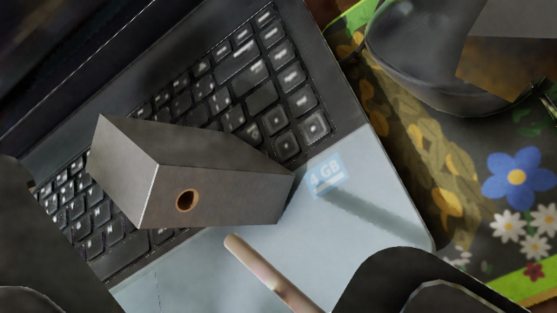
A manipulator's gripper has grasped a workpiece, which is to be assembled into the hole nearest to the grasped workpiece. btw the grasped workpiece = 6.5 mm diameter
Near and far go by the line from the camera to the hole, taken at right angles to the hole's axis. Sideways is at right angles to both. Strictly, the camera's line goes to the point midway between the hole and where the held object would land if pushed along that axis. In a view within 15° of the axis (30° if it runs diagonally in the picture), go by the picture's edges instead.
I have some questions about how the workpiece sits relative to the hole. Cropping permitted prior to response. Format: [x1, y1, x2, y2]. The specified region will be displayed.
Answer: [160, 170, 300, 310]
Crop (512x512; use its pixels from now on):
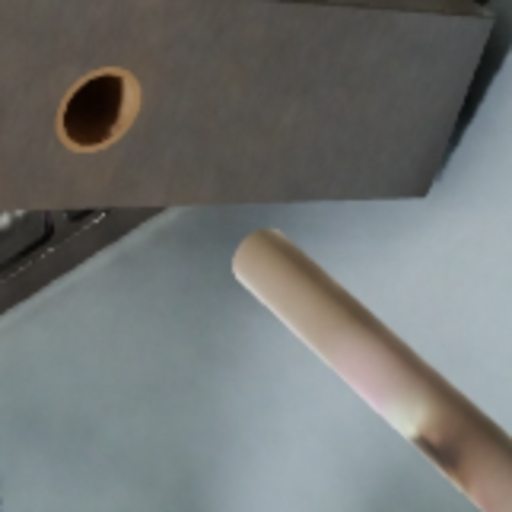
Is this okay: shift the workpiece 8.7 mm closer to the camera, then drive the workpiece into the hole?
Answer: Not yet. Tilt the workpiece's back end 5° farther from the camera, pivoting on its leading end. Then make that move, and guide it straight in.
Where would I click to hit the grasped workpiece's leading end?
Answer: (254, 251)
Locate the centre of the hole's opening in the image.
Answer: (98, 110)
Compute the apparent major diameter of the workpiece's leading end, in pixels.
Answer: 64 px
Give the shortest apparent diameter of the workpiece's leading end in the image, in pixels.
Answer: 44 px
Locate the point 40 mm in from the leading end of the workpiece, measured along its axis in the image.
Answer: (491, 467)
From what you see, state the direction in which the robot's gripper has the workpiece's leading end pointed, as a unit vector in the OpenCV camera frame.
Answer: [-0.59, -0.35, 0.72]
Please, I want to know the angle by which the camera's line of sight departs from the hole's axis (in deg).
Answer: 43°
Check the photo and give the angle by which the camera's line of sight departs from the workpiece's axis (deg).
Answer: 45°
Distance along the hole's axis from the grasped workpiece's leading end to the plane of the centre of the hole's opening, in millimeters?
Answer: 22.8 mm
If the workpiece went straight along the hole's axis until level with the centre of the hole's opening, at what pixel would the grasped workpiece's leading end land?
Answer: (140, 148)
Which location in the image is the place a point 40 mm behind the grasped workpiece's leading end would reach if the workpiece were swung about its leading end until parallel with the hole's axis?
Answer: (508, 480)
